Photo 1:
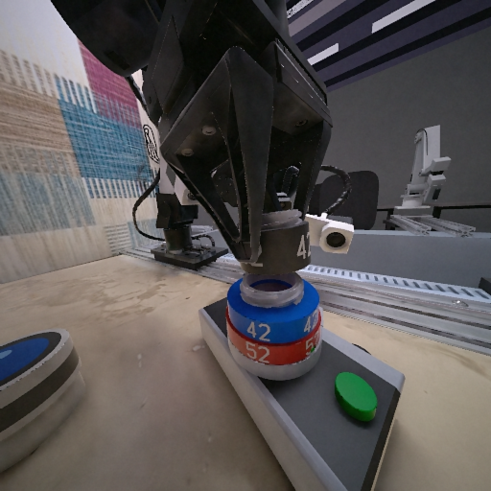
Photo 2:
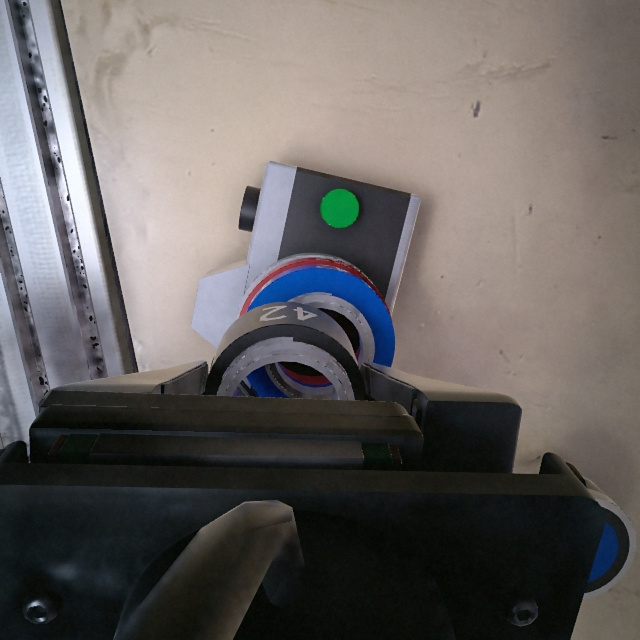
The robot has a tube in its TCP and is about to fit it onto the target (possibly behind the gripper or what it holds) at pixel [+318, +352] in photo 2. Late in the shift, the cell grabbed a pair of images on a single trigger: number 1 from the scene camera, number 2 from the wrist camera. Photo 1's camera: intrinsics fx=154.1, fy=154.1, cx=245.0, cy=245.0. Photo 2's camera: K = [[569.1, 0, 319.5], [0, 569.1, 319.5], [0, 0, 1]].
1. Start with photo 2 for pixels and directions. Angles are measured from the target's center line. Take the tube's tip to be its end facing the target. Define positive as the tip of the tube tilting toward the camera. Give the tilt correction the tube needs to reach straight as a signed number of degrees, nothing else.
-5

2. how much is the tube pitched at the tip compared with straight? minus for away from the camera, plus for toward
+5°

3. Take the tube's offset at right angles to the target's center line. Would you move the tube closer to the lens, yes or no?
Yes

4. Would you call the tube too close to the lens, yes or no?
No

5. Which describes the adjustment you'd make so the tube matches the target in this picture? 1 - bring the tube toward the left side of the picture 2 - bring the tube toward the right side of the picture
2

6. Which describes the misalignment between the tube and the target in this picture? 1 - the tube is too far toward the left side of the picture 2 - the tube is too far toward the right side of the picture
1
